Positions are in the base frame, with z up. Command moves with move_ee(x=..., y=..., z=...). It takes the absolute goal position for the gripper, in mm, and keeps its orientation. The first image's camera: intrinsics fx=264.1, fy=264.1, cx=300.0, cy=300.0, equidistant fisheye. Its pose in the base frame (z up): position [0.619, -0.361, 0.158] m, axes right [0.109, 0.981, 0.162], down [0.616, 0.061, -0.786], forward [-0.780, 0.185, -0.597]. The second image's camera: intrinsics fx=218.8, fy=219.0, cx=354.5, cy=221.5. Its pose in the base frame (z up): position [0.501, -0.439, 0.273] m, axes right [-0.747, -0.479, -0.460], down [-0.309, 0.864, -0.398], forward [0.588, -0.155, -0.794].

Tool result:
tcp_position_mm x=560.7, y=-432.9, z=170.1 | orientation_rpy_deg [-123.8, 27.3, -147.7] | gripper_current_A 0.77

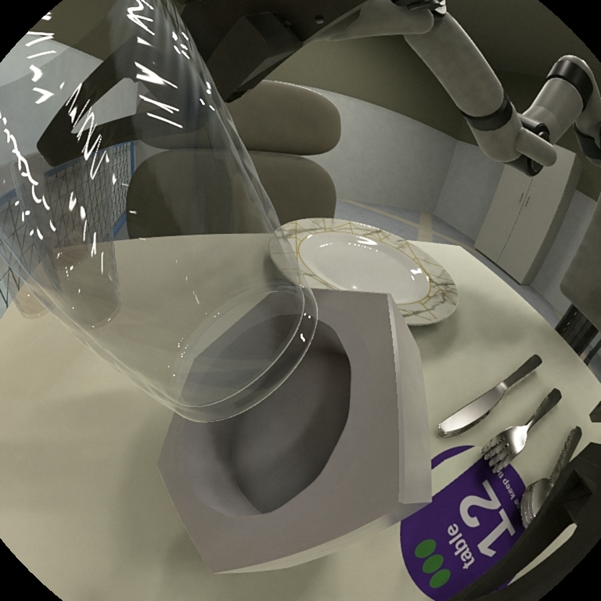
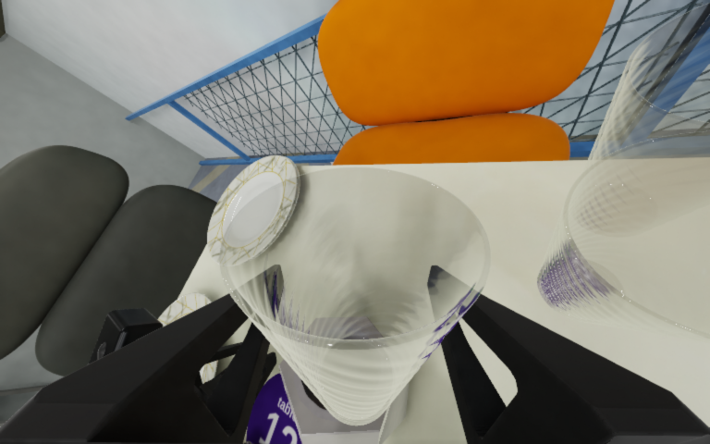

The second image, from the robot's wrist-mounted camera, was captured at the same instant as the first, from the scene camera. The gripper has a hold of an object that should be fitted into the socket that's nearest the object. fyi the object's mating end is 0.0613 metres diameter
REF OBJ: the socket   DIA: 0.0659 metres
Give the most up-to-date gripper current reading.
0.77 A
